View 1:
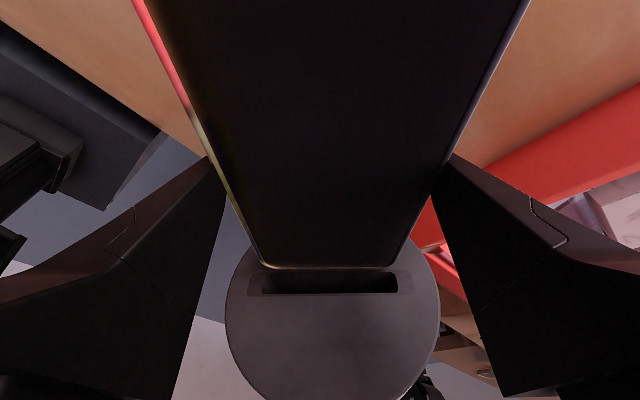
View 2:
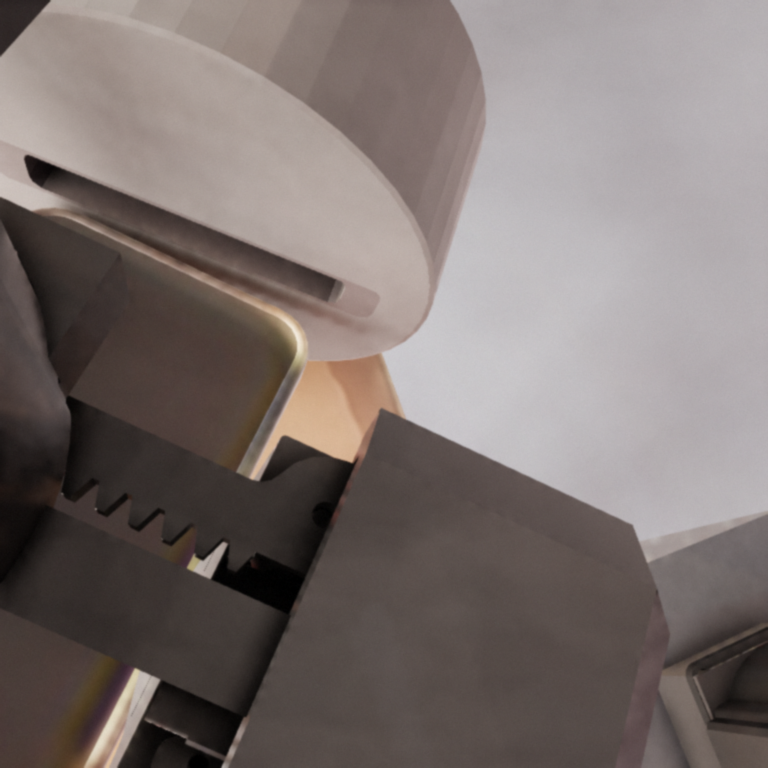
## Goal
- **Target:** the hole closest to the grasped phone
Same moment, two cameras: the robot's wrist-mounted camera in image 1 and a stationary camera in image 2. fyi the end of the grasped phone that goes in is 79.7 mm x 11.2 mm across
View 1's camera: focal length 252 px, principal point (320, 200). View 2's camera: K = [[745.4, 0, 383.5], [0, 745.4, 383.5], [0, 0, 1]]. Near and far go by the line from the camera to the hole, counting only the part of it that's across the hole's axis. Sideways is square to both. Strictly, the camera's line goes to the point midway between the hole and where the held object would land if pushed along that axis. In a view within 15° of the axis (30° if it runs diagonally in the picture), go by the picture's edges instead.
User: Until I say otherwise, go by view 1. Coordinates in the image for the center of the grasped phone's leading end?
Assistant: (327, 262)
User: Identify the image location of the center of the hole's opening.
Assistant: (328, 283)
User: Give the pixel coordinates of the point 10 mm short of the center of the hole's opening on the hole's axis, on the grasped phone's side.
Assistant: (326, 275)
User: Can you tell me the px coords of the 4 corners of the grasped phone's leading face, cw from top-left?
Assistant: (275, 254), (380, 254), (382, 270), (273, 270)
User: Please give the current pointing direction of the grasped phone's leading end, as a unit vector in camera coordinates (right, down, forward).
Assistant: [0.02, 0.61, 0.79]
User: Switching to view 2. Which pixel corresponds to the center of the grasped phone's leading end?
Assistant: (181, 270)
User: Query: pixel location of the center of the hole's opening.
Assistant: (188, 233)
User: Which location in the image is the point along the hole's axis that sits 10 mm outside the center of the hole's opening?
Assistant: (172, 266)
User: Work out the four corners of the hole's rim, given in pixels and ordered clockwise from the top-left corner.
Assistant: (22, 152), (347, 283), (336, 305), (31, 183)
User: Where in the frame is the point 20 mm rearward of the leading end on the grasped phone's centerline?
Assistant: (142, 328)
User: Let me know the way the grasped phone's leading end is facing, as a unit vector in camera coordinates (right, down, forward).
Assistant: [0.34, -0.79, 0.51]
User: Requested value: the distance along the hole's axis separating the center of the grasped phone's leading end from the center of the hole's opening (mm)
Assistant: 4.5
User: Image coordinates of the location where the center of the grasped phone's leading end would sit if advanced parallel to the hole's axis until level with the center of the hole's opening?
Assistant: (188, 256)
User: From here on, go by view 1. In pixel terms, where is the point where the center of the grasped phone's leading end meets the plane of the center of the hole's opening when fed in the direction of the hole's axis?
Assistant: (328, 265)
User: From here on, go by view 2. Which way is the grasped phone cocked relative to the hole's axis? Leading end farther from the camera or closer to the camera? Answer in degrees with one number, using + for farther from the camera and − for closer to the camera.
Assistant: +5.3
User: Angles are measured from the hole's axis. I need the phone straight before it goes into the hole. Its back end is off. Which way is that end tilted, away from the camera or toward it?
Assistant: Toward the camera.
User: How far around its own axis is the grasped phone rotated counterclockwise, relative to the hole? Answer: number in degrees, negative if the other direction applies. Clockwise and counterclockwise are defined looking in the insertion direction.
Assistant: +1.4
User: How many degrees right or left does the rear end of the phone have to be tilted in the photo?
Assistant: 6.5° right.
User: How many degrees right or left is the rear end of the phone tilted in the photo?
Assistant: 6.5° left.
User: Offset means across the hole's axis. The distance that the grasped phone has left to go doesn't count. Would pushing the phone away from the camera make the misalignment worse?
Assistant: Yes
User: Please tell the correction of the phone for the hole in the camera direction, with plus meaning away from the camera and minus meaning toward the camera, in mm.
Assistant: -11.3 mm
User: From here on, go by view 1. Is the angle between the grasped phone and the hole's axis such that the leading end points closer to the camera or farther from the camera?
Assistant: Farther
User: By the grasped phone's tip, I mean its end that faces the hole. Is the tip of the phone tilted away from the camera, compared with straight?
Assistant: Yes
